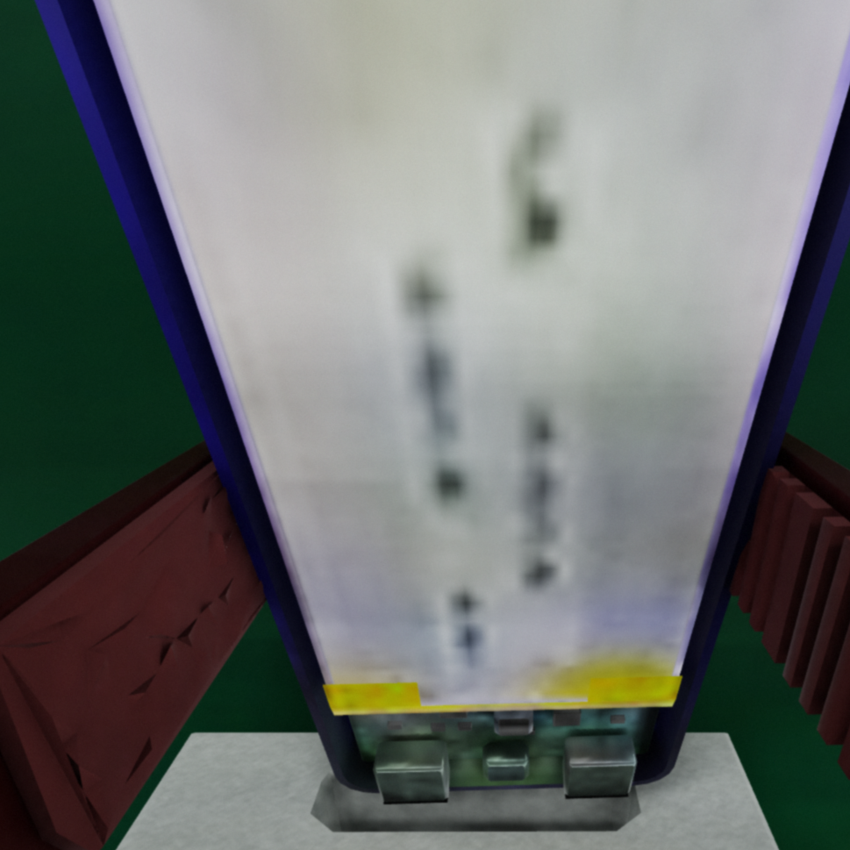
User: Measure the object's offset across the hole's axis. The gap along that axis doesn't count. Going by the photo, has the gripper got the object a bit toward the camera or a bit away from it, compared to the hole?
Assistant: A bit away from the camera, 1.6 mm.

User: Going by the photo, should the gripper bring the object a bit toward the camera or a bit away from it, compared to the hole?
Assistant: A bit toward the camera, 1.6 mm.

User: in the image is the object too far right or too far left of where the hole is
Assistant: too far right

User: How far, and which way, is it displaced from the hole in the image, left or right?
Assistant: 6.0 mm right

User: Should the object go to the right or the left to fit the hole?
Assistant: It should go to the left.

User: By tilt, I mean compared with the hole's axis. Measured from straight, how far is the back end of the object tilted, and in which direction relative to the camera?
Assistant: 12°, toward the camera

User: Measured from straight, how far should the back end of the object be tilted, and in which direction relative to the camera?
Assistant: 12°, away from the camera
